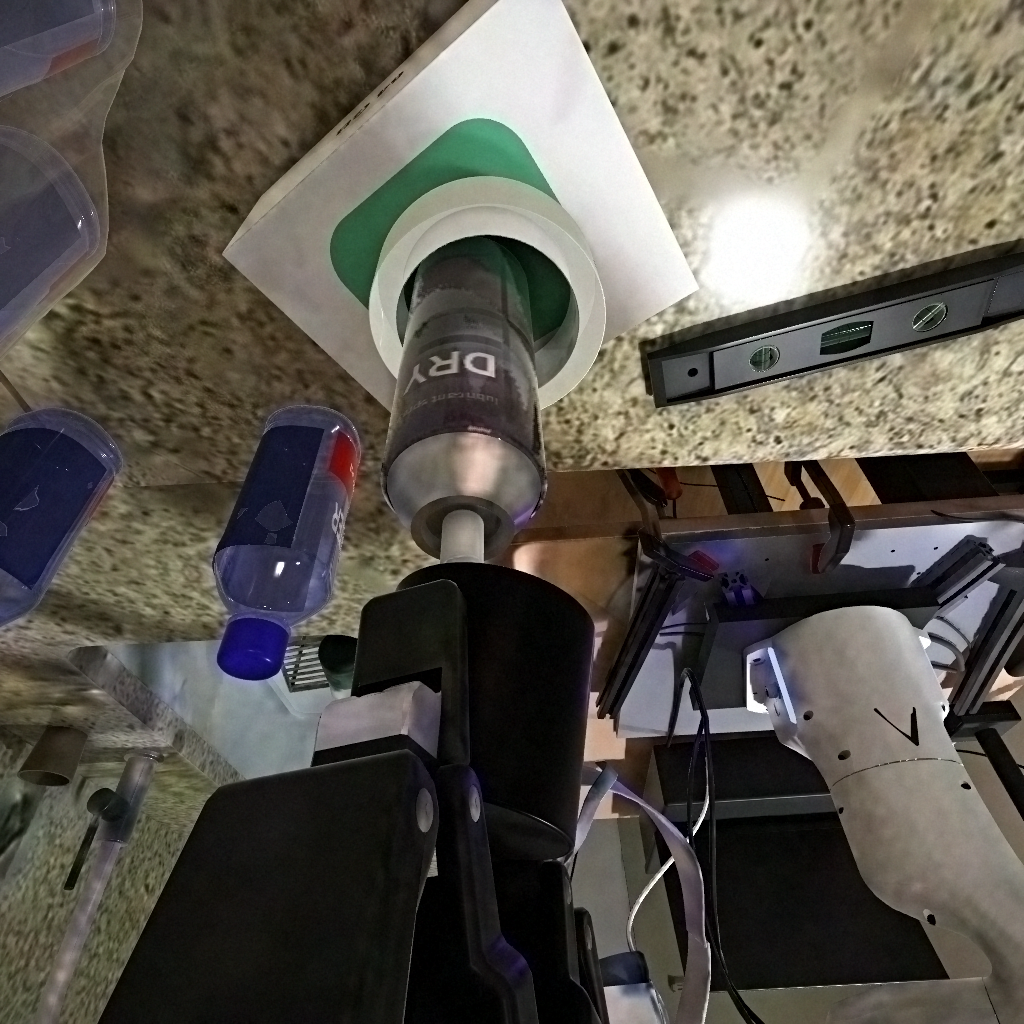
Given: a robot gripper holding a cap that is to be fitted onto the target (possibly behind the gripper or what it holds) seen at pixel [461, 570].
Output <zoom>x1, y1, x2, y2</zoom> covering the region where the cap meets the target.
<zoom>340, 500, 640, 800</zoom>
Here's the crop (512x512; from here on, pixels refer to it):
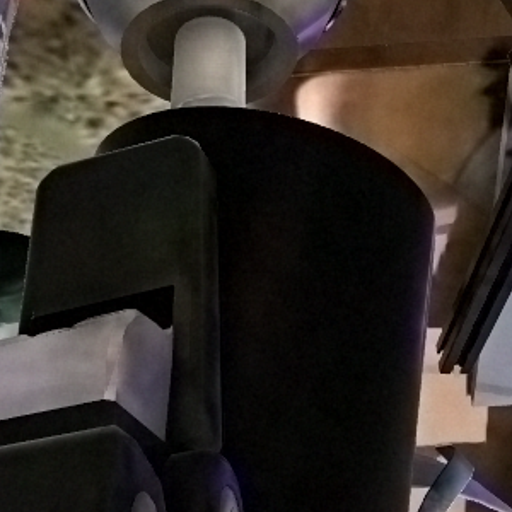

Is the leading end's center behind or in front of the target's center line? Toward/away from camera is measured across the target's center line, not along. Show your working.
Leading end at [261, 208], target at [207, 120]
Gap along the axis ≈ 17.5 mm
Pushed straight on, it lands at [260, 114]
Its miss has a component of 6.7 px toward the viewer
Scale that way ≈ 3.82 px/mm
Offset = 6.7 / 3.82 = 1.8 mm
Answer: in front

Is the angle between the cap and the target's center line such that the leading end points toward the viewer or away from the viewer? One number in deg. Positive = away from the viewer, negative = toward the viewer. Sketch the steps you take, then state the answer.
If it were straight, the cap would be seen about 58° from end-on
It's seen about 61° from end-on
Its tail end leans 61 - 58 = 3° away from the viewer, so its leading end points toward the viewer
Answer: -3

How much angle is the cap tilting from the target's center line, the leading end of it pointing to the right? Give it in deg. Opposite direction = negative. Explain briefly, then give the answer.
Leading end at [261, 208]
20 mm back along its center line: [232, 337]
If it were straight, that would be at [262, 337]
The difference has a component of 30.2 px to the left
At about 7.45 px/mm, that's 30.2 / 7.45 = 4.1 mm
Its tail end leans asin(4.1 / 20) = 12° that way, so its leading end points to the right
Answer: 12
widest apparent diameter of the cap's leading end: 351 px
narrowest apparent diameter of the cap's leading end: 175 px
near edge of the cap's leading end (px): [265, 108]
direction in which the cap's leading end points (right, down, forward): [0.18, -0.75, 0.64]
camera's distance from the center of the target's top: 16.3 cm
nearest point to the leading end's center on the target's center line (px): [204, 215]
